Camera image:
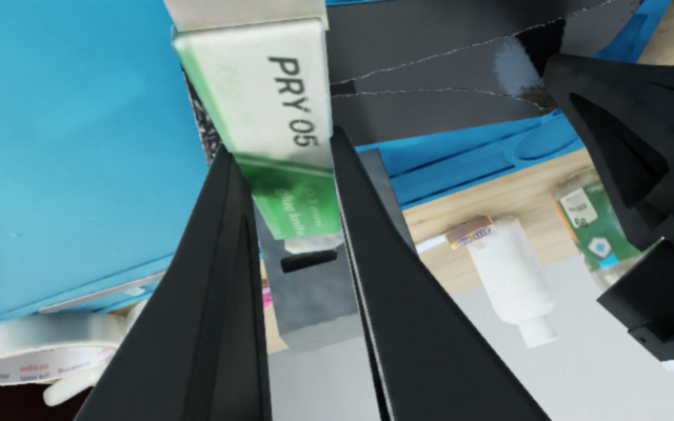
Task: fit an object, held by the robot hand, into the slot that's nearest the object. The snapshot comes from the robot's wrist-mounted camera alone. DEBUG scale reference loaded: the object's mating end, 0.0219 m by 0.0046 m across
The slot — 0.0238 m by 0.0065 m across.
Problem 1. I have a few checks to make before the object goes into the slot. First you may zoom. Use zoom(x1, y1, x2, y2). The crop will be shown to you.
zoom(220, 130, 430, 340)
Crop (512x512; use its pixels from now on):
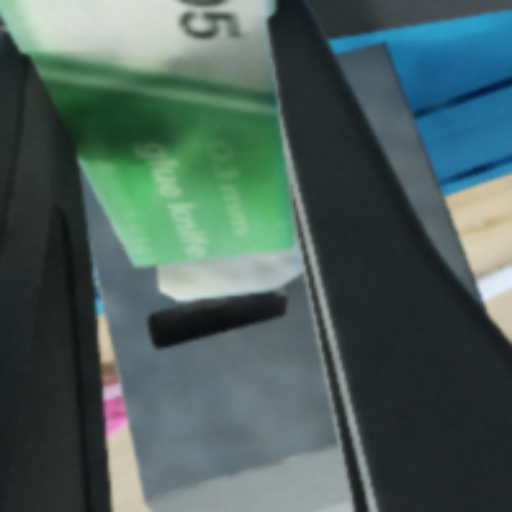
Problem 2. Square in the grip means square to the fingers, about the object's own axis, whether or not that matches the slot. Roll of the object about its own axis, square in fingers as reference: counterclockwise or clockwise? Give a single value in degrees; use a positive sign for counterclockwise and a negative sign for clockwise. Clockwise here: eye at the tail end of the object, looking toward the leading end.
0
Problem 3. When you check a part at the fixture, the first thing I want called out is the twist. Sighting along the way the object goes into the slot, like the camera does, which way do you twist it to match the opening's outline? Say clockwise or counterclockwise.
counterclockwise
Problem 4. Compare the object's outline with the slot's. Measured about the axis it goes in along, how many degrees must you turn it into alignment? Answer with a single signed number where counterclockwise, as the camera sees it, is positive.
+7 degrees
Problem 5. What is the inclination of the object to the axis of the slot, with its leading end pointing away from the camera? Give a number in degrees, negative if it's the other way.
0
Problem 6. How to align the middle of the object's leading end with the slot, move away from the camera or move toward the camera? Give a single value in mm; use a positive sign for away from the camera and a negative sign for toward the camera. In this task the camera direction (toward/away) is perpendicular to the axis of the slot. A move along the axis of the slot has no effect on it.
6.4
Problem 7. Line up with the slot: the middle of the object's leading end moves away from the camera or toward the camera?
away
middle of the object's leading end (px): [230, 295]
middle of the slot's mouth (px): [219, 314]
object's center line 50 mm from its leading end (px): [187, 125]
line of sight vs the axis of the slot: 20°
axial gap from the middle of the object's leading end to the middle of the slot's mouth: 23.6 mm
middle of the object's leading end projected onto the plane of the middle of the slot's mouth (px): [242, 346]
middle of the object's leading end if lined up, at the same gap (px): [204, 259]
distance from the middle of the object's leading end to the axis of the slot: 6.9 mm
